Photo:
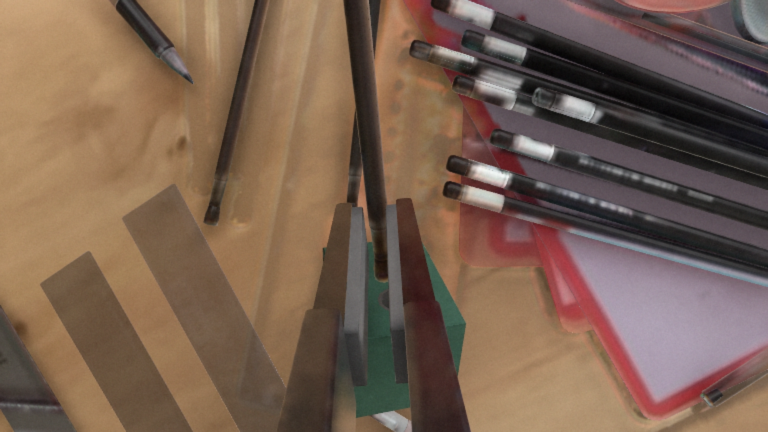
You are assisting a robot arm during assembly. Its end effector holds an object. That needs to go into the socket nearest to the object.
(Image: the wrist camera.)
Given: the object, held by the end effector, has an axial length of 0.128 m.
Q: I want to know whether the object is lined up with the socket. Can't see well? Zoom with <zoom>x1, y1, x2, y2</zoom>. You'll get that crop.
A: <zoom>290, 190, 460, 360</zoom>
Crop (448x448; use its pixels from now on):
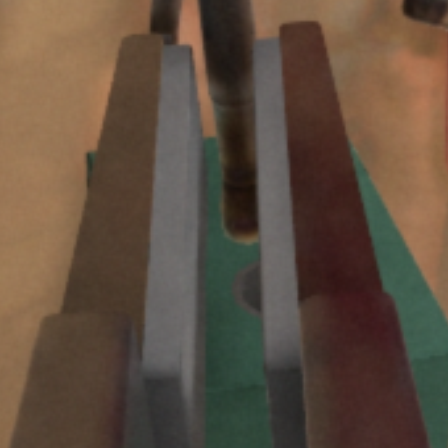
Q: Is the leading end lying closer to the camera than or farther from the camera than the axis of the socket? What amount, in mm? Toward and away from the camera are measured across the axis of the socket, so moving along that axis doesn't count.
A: closer, 3.2 mm
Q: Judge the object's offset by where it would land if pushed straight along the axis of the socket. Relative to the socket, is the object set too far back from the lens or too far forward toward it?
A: Too far forward toward the lens, 3.2 mm.
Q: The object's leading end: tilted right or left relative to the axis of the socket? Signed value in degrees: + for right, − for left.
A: 6
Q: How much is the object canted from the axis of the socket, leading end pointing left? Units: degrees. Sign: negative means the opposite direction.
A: -6
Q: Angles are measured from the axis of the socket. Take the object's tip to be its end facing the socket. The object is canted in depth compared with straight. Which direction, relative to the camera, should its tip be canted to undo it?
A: Toward the camera
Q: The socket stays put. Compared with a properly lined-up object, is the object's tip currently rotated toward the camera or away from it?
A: The tip is rotated 2° away from the camera.
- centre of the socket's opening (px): (278, 288)
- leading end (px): (248, 226)
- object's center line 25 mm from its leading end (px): (230, 43)
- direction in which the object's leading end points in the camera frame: [0.08, 0.83, 0.55]
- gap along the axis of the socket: 11.9 mm
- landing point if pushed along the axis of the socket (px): (245, 305)
